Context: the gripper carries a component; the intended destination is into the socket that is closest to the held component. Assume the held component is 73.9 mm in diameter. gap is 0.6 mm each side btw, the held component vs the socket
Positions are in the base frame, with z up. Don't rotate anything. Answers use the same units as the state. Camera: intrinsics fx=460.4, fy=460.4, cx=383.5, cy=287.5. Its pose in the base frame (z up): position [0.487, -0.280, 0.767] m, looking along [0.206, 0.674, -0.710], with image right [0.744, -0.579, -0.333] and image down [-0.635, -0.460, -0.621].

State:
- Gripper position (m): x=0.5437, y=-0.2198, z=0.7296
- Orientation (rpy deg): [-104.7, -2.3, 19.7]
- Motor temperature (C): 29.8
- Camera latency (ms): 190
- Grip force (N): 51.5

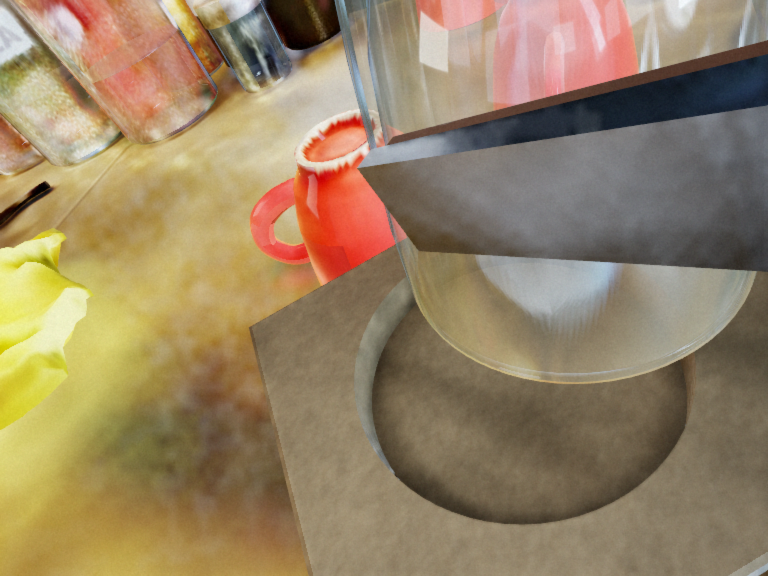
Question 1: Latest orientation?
[-104.7, -2.3, 19.7]
